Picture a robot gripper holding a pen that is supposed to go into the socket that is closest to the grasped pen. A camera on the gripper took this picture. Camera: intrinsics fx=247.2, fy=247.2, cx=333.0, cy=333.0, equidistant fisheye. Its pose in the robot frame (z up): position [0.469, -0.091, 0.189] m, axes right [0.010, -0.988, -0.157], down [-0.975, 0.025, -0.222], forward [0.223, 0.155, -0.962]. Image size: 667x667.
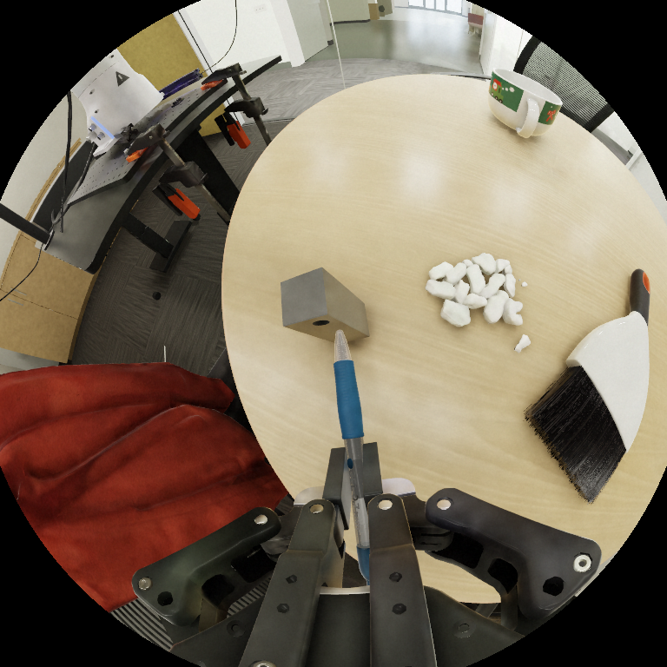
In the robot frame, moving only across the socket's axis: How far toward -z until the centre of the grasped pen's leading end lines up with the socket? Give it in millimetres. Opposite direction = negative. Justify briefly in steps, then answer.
Move to the right ≈ -9.4 mm, along [0.13, -0.98, -0.14]
Move further from the camera ≈ -3.2 mm, along [-0.02, 0.14, -0.99]
z: -9.4 × -0.14 + -3.2 × -0.99 = 4.5 mm
Answer: -4.5
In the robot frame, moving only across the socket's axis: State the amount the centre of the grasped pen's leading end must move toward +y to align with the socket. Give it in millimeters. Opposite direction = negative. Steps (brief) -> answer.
Move to the right ≈ -9.4 mm, along [0.13, -0.98, -0.14]
Move further from the camera ≈ -3.2 mm, along [-0.02, 0.14, -0.99]
y: -9.4 × -0.98 + -3.2 × 0.14 = 8.8 mm
Answer: 8.8
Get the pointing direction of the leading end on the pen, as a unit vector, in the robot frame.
[0.97, 0.16, -0.17]
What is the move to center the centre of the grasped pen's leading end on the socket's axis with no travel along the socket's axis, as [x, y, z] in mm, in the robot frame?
[-1.2, 8.7, 4.5]
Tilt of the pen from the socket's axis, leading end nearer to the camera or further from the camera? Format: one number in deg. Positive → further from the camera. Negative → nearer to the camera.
10
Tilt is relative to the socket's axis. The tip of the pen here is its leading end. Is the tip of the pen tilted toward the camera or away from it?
away
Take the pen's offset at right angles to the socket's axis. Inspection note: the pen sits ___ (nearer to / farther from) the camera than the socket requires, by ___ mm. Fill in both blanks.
Farther from, 3.2 mm
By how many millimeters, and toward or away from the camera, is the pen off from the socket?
3.2 mm away from the camera.
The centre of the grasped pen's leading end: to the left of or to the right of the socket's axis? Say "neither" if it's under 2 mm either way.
Right
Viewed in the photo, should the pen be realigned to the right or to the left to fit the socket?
Left
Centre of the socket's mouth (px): [321, 323]
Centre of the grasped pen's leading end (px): [339, 330]
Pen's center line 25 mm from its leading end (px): [345, 374]
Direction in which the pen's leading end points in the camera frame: [-0.12, -0.91, 0.40]
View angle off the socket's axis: 73°
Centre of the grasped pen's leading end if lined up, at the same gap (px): [322, 331]
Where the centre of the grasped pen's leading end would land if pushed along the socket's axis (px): [338, 322]
